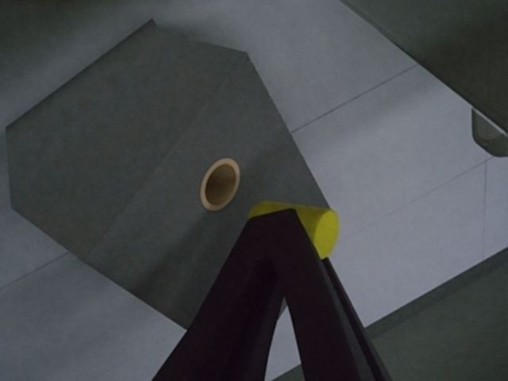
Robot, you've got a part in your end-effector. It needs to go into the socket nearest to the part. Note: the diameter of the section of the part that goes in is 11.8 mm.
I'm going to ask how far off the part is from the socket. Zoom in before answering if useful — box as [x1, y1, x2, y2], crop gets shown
[140, 140, 330, 330]
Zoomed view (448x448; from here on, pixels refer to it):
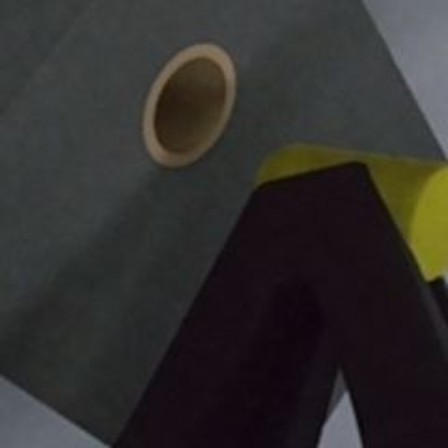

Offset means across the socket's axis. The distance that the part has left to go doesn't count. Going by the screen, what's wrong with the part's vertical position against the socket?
It's low

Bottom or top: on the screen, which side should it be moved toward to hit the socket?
top

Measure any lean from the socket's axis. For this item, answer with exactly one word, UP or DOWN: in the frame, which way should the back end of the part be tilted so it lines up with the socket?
DOWN

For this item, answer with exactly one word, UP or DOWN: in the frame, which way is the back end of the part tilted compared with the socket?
UP

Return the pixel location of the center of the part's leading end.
(264, 180)

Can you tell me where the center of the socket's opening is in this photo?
(191, 105)

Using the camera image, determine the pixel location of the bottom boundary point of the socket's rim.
(168, 152)

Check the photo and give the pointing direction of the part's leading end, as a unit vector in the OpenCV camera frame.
[-0.79, -0.16, 0.58]

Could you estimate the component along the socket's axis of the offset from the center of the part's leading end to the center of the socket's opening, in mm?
15 mm

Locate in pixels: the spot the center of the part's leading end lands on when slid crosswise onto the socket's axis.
(278, 145)

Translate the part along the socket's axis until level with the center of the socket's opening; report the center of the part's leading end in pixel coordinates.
(177, 138)
